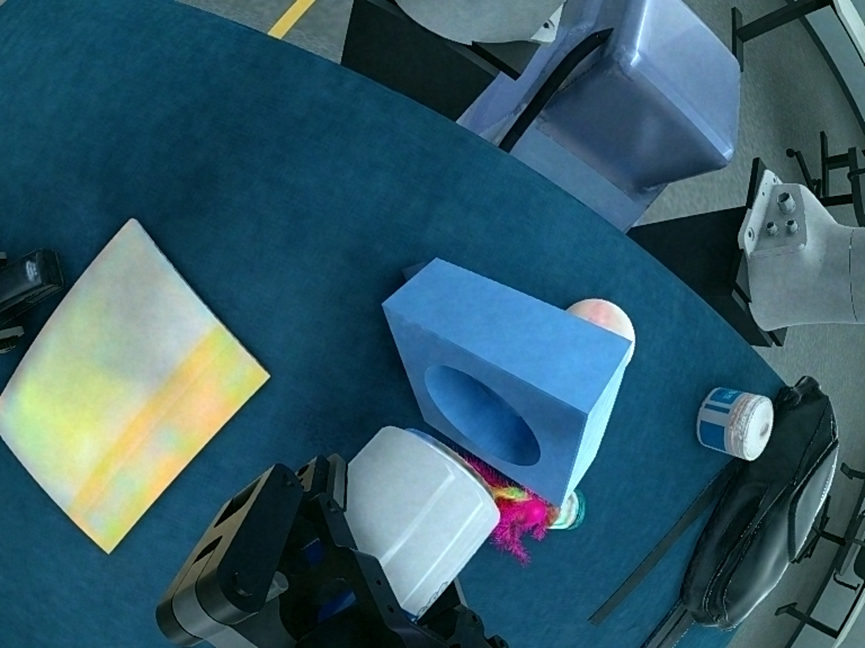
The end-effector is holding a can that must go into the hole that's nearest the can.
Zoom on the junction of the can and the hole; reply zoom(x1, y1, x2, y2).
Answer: zoom(350, 268, 730, 648)
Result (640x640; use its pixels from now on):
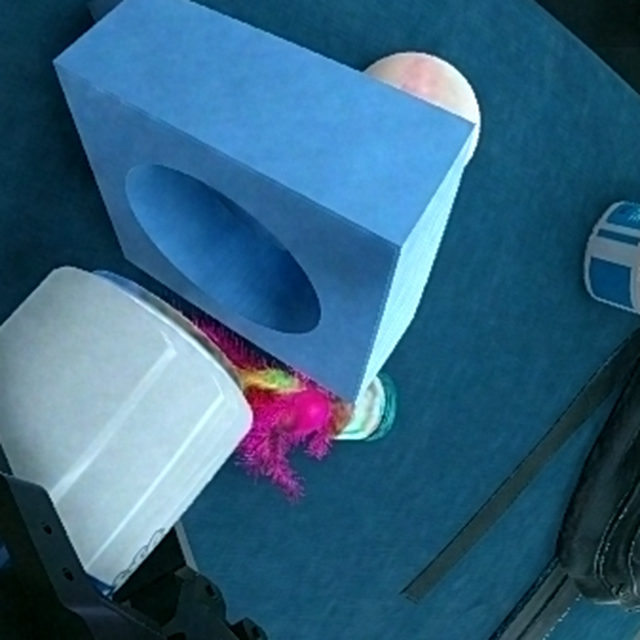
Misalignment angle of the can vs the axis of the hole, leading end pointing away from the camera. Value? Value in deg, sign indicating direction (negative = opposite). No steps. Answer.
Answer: 0
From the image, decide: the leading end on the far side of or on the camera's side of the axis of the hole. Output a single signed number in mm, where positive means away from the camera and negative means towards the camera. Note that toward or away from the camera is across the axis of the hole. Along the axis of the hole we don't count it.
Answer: -10.6
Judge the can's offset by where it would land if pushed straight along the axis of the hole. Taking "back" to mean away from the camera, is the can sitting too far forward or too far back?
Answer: too far forward
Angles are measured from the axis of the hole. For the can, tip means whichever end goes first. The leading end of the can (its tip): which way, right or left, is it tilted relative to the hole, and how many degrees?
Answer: Left, 2°
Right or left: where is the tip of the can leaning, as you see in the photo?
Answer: left
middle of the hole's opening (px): [217, 254]
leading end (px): [166, 332]
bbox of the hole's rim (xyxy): [125, 164, 321, 333]
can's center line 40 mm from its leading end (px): [67, 447]
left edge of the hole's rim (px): [125, 177]
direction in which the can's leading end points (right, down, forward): [0.63, -0.64, 0.44]
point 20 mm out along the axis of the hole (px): [174, 304]
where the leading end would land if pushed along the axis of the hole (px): [235, 251]
